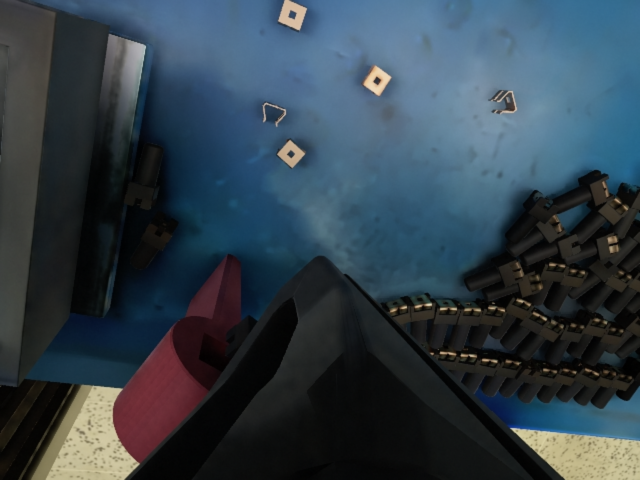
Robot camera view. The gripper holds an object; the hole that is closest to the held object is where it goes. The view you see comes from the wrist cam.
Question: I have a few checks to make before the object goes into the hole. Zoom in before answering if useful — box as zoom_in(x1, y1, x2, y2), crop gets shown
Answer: zoom_in(170, 330, 320, 480)
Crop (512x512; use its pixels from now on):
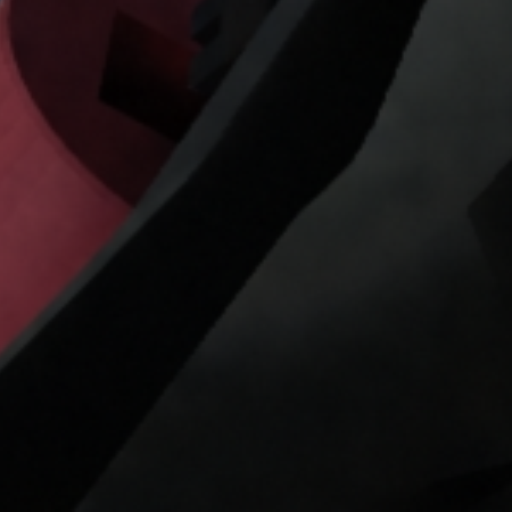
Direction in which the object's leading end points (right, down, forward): [-0.74, 0.64, 0.22]
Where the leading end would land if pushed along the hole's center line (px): (200, 137)
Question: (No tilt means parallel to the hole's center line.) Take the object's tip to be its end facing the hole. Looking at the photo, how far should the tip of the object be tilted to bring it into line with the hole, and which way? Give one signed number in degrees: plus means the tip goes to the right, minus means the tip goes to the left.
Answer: 9°
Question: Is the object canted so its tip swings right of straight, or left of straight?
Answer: Left
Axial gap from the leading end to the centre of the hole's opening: 5 mm
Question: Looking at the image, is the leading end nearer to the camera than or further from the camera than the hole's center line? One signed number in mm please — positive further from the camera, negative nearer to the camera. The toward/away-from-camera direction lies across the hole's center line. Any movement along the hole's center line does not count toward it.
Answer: -3
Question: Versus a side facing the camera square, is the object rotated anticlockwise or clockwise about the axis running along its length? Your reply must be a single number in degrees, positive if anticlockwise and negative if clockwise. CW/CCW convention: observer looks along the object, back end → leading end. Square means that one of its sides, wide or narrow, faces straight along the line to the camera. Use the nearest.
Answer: +33
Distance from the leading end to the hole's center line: 4 mm
